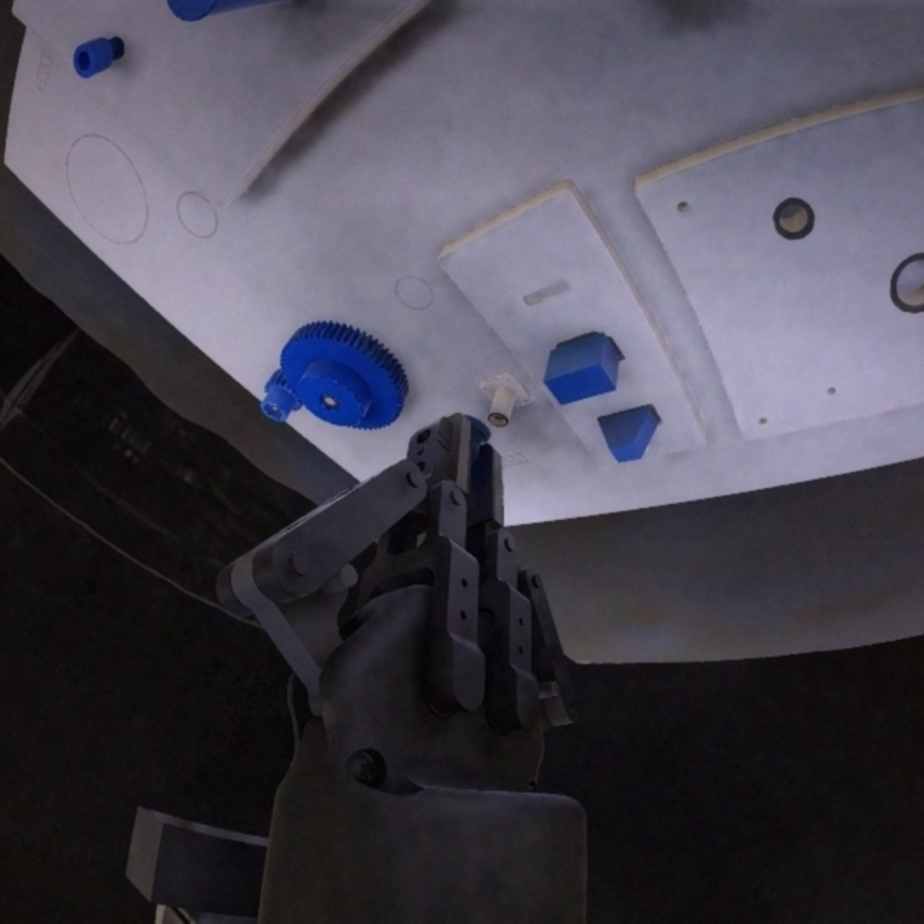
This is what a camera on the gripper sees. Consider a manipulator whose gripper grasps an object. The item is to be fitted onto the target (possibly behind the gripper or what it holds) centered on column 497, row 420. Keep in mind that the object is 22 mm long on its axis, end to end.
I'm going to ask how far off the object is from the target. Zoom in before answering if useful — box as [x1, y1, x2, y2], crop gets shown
[410, 330, 560, 480]
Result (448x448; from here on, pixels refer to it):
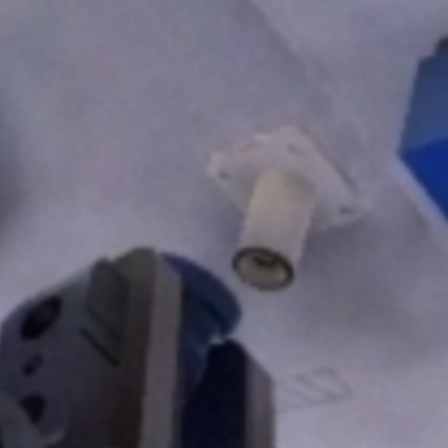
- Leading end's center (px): (197, 285)
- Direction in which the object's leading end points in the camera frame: [0.52, -0.81, 0.27]
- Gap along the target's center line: 5.2 mm
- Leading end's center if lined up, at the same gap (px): (253, 300)
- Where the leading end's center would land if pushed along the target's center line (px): (207, 255)
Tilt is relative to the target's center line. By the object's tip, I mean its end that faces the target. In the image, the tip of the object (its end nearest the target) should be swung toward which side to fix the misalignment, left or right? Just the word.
left
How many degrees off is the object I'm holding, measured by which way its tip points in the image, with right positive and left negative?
14°
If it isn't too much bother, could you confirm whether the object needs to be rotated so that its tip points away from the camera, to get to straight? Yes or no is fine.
Yes
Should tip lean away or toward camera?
away
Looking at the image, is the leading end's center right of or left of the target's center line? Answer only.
Left
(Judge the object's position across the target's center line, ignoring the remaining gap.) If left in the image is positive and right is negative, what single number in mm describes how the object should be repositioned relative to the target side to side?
-7.6 mm
